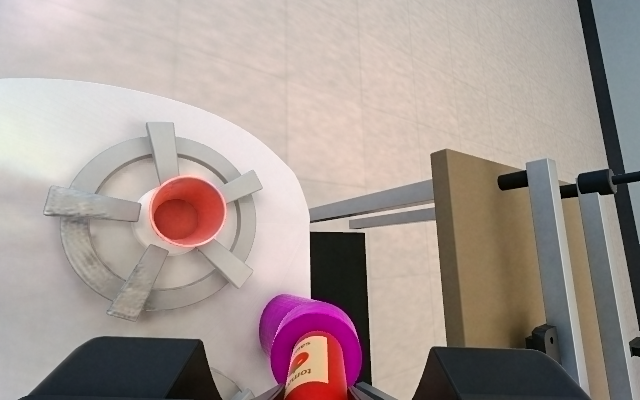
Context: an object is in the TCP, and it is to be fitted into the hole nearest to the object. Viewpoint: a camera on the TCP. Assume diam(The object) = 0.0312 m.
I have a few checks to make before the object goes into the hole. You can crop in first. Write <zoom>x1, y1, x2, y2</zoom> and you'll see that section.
<zoom>250, 240, 410, 400</zoom>
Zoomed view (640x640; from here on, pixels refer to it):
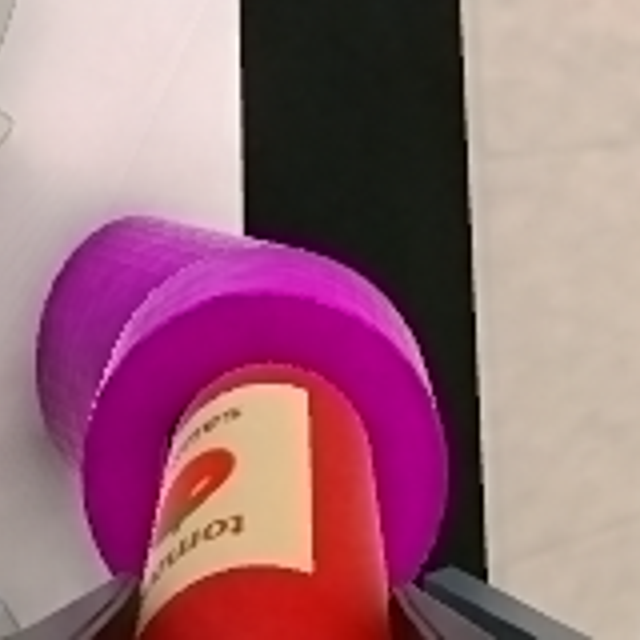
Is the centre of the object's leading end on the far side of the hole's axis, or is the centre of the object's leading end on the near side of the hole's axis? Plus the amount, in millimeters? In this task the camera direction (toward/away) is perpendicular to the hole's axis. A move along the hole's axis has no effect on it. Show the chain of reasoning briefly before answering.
Leading end at (270, 459), hole at (264, 474)
Gap along the axis ≈ 19.3 mm
Pushed straight in, it lands at (271, 402)
Its miss has a component of 72.8 px to the near side
Scale that way ≈ 5.84 px/mm
Offset = 72.8 / 5.84 = 12.5 mm
=> near side, 12.5 mm
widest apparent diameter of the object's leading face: 199 px
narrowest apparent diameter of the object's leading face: 196 px
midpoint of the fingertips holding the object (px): (255, 612)
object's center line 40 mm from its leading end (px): (264, 625)
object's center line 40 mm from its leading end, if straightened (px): (268, 624)
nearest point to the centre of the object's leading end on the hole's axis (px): (263, 539)
